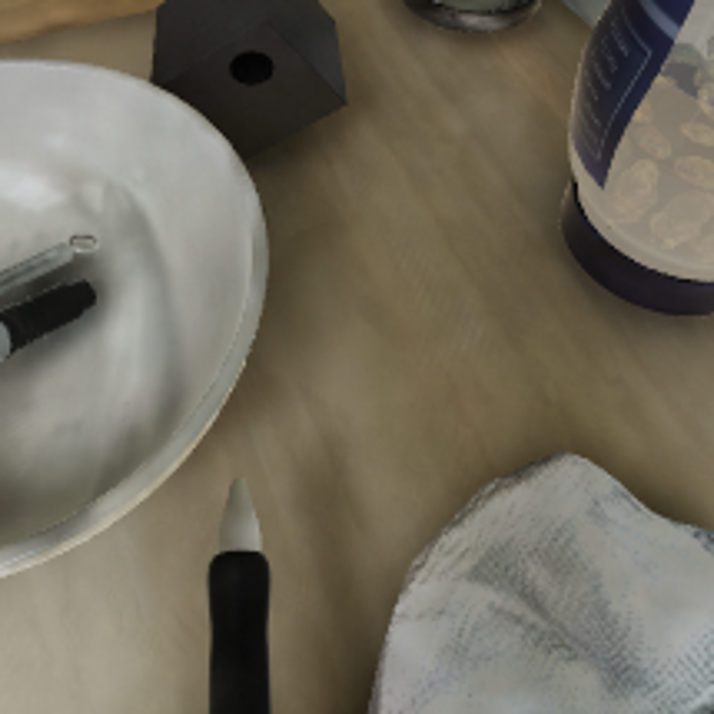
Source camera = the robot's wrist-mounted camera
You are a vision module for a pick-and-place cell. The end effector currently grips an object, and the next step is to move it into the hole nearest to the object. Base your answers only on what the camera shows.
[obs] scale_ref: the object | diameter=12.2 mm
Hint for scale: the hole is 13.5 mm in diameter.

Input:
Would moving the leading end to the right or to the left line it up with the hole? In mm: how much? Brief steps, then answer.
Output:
Leading end at [238, 480], hole at [252, 68]
Gap along the axis ≈ 125.4 mm
Pushed straight in, it lands at [233, 75]
Its miss has a component of 18.6 px to the left
Scale that way ≈ 3.27 px/mm
Offset = 18.6 / 3.27 = 5.7 mm
=> Right, 5.7 mm
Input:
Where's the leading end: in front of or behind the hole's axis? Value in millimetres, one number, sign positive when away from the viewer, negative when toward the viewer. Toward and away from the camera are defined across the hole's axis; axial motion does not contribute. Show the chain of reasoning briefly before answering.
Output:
Leading end at [238, 480], hole at [252, 68]
Gap along the axis ≈ 125.4 mm
Pushed straight in, it lands at [233, 75]
Its miss has a component of 6.4 px away from the viewer
Scale that way ≈ 2.48 px/mm
Offset = 6.4 / 2.48 = 2.6 mm
=> +2.6
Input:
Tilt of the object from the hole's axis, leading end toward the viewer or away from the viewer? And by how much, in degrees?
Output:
0 degrees
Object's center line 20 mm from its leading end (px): [239, 585]
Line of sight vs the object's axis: 69 degrees
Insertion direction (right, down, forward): [-0.06, -0.75, 0.66]
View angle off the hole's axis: 41 degrees
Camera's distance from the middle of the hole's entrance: 25.0 cm
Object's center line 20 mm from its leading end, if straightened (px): [239, 585]
